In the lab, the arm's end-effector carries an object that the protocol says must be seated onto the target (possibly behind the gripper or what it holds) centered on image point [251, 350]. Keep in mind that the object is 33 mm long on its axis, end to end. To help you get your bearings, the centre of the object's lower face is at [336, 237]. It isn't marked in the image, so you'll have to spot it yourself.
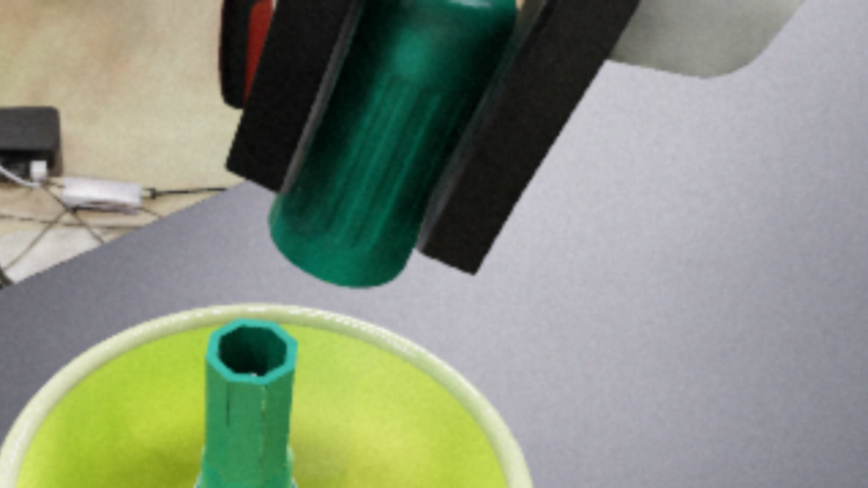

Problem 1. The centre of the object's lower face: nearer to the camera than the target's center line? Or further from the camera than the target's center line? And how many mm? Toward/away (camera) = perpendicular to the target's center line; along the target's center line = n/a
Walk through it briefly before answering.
Bottom at [336, 237], target at [251, 350]
Gap along the axis ≈ 23.1 mm
Pushed straight on, it lands at [320, 375]
Its miss has a component of 19.7 px nearer to the camera
Scale that way ≈ 5.27 px/mm
Offset = 19.7 / 5.27 = 3.7 mm
=> 3.7 mm nearer
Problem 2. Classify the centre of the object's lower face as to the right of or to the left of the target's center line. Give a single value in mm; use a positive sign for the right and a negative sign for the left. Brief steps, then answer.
Bottom at [336, 237], target at [251, 350]
Gap along the axis ≈ 23.1 mm
Pushed straight on, it lands at [320, 375]
Its miss has a component of 70.5 px to the right
Scale that way ≈ 7.41 px/mm
Offset = 70.5 / 7.41 = 9.5 mm
=> 9.5
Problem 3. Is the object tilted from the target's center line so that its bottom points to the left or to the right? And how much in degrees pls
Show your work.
Bottom at [336, 237]
20 mm back along its center line: [400, 90]
If it were straight, that would be at [355, 80]
The difference has a component of 46.0 px to the right
At about 9.82 px/mm, that's 46.0 / 9.82 = 4.7 mm
Its top leans asin(4.7 / 20) = 14° that way, so its bottom points to the left
=> 14° left
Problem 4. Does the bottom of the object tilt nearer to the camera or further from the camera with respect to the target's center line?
further
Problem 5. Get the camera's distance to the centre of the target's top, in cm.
14.7 cm
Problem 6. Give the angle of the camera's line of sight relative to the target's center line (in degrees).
46
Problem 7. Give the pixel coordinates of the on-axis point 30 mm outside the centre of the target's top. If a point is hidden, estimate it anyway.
[260, 161]
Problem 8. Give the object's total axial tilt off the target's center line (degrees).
14
